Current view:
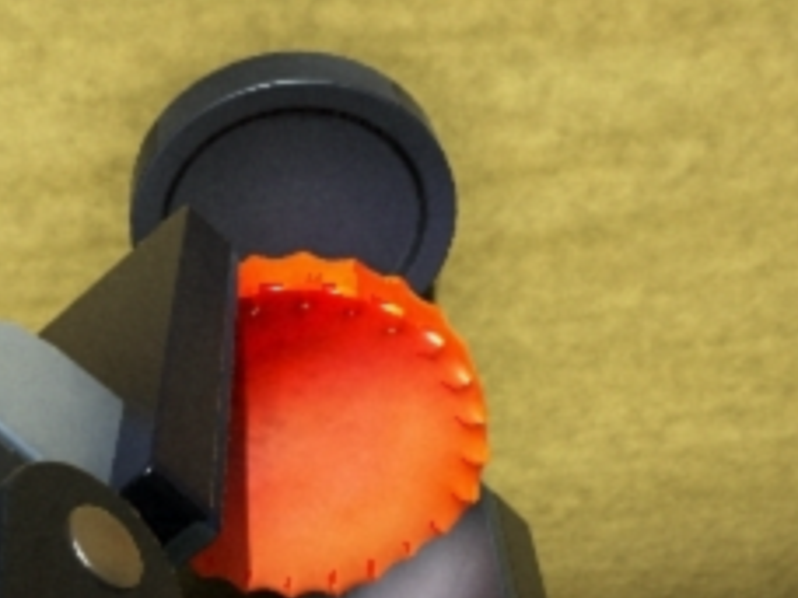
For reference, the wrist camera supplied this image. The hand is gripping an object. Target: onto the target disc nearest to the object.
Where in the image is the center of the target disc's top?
(294, 229)
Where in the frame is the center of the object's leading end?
(297, 412)
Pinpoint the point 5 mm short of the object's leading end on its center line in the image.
(296, 444)
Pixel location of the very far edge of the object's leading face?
(322, 555)
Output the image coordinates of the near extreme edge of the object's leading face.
(269, 250)
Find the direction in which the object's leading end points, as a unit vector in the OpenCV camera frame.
[0.06, -0.47, 0.88]
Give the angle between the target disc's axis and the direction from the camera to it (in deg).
33
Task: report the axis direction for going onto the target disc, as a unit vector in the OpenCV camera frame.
[-0.06, -0.57, 0.82]
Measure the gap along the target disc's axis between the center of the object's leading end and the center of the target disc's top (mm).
19.8
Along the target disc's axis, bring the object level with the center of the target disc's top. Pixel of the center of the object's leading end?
(275, 283)
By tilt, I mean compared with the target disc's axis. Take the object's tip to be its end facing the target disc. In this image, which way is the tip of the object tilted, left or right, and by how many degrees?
Right, 6 degrees
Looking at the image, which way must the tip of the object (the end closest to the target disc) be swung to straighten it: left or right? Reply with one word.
left
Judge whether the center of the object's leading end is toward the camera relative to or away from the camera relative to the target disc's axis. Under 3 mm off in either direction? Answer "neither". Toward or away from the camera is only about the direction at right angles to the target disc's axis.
away
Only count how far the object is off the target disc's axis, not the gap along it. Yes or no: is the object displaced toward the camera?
No
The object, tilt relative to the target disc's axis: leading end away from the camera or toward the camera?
away
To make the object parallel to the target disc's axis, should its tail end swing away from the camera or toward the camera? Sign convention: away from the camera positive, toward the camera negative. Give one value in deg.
8
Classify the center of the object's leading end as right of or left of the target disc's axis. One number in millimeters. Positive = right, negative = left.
-2.8
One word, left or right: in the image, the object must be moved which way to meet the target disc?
right
